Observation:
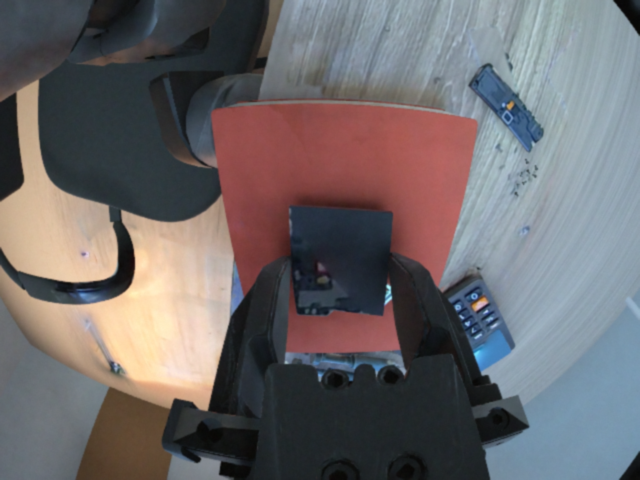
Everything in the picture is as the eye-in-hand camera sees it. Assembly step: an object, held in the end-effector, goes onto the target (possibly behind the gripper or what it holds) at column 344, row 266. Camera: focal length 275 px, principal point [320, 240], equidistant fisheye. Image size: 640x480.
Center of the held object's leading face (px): [342, 266]
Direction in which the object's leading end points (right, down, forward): [-0.01, -0.44, 0.90]
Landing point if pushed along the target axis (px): [339, 247]
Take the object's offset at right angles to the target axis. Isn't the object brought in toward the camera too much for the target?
Yes
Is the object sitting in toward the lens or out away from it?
in
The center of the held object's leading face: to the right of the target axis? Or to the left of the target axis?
Left
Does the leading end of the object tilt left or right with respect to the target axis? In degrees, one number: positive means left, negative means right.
1
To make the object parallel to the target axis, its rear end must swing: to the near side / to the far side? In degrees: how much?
Far side, 6 degrees
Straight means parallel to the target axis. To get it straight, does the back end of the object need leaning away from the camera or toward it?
Away from the camera
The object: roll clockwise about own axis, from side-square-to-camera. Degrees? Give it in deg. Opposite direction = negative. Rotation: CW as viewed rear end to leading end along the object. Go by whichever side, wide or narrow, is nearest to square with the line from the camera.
10
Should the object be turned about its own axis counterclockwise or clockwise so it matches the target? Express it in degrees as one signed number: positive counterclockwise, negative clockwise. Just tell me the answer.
1
